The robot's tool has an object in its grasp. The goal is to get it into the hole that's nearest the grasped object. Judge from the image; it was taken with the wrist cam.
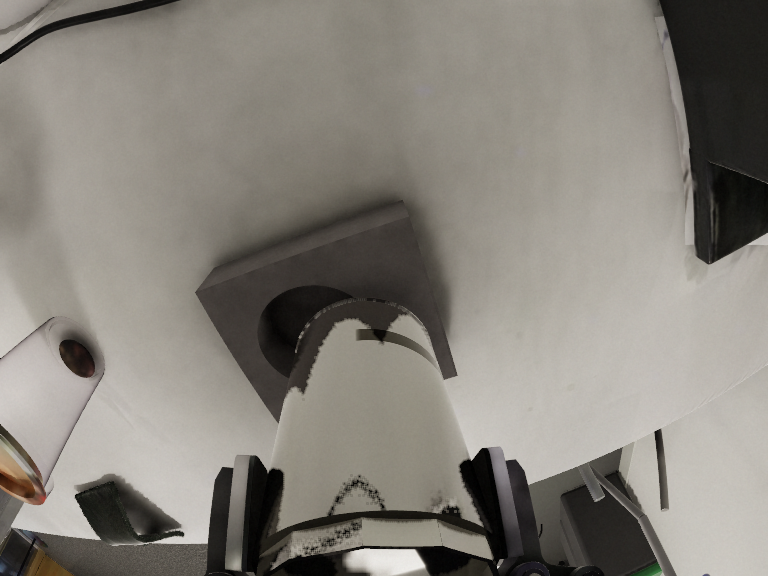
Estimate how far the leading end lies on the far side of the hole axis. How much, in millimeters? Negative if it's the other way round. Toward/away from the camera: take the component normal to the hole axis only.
-9.7
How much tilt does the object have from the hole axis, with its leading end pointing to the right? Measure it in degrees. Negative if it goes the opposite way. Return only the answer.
0
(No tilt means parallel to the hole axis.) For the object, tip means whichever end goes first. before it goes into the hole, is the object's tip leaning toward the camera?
no
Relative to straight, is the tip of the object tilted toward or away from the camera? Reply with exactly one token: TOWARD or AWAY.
AWAY
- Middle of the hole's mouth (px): x=317, y=340
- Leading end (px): x=364, y=360
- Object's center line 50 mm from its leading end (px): x=367, y=422
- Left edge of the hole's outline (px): x=257, y=334
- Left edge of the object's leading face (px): x=295, y=354
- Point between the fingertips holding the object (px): x=371, y=440
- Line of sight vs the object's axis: 32°
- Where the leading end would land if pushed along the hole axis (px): x=363, y=330
